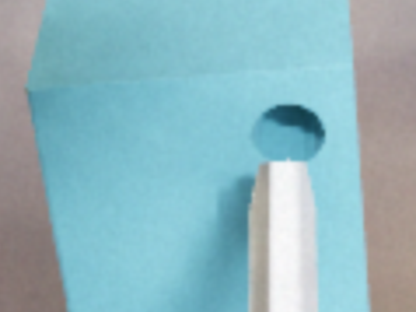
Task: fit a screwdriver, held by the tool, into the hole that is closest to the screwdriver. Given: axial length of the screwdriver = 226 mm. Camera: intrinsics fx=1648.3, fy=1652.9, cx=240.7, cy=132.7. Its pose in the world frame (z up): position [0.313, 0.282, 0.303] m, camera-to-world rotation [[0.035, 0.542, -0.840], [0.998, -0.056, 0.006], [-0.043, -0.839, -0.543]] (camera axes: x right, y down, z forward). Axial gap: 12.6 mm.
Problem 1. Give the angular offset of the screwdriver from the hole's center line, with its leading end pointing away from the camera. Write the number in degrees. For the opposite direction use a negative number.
2
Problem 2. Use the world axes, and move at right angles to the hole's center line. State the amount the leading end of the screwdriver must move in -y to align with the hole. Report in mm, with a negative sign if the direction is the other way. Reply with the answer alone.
-0.6
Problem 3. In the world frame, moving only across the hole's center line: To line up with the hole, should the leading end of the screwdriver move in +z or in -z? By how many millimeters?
-z, 3.9 mm
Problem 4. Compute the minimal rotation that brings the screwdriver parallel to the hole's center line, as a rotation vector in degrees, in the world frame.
[0, 2, 1]
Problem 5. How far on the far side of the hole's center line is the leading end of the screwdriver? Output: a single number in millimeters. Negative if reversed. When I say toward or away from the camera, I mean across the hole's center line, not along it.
-3.9
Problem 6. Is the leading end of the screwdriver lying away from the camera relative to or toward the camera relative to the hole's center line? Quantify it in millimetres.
Toward, 3.9 mm
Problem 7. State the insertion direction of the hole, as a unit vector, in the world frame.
[-1.00, 0.05, 0.00]
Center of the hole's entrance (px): (287, 134)
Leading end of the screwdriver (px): (282, 163)
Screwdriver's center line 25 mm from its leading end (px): (280, 278)
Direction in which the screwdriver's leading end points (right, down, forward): [0.03, -0.52, 0.86]
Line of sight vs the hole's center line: 33°
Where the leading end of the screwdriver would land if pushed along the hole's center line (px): (282, 111)
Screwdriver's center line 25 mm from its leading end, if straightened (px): (283, 284)
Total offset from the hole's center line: 3.9 mm
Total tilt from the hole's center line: 2°
